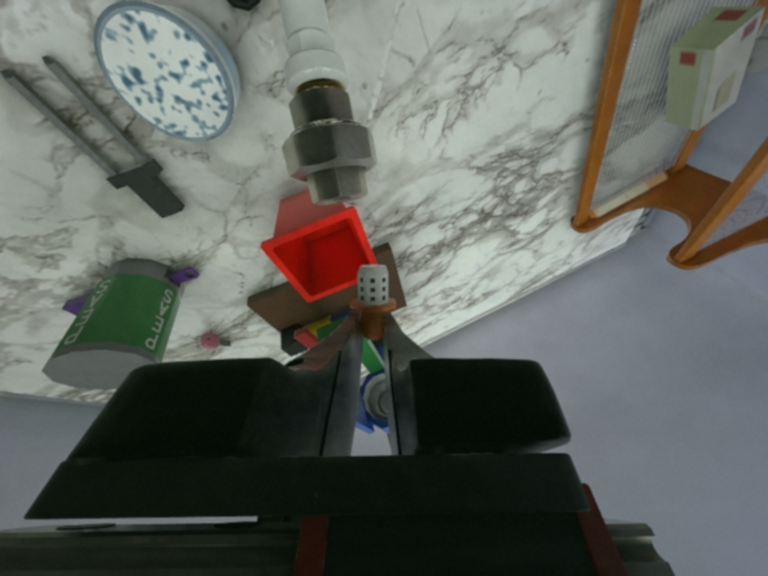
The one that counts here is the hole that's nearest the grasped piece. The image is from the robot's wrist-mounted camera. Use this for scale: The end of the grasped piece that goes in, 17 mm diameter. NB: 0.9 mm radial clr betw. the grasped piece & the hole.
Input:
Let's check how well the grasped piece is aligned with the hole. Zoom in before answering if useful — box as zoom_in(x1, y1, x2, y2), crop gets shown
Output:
zoom_in(260, 170, 470, 380)
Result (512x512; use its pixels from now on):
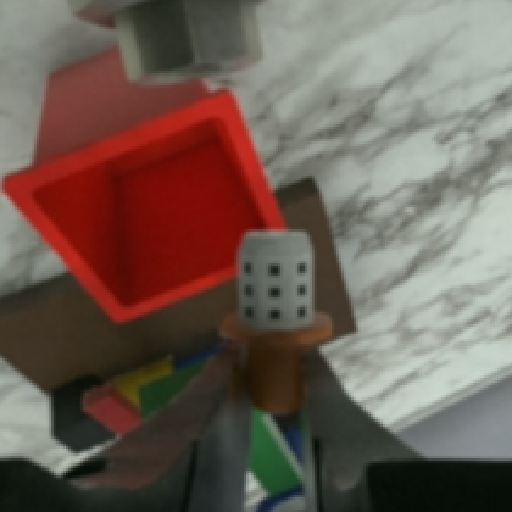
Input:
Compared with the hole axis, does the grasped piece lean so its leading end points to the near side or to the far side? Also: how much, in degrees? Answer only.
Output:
4° to the far side
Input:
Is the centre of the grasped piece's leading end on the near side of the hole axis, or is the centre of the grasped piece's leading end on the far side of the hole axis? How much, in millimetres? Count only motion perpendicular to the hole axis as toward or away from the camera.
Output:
Hard to tell from this view: probably between 6.0 mm to the near side and 16.0 mm to the far side. I'd look again from closer, or from another side.
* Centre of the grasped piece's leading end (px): (275, 234)
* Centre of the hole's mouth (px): (198, 74)
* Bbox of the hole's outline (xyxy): [151, 65, 244, 83]
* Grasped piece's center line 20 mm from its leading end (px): (276, 318)
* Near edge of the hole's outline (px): (195, 71)
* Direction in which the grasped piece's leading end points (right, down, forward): [0.00, -0.98, -0.20]
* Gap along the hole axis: 36.4 mm
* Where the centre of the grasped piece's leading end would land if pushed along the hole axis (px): (244, 68)
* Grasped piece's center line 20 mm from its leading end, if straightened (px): (291, 314)
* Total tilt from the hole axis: 11°
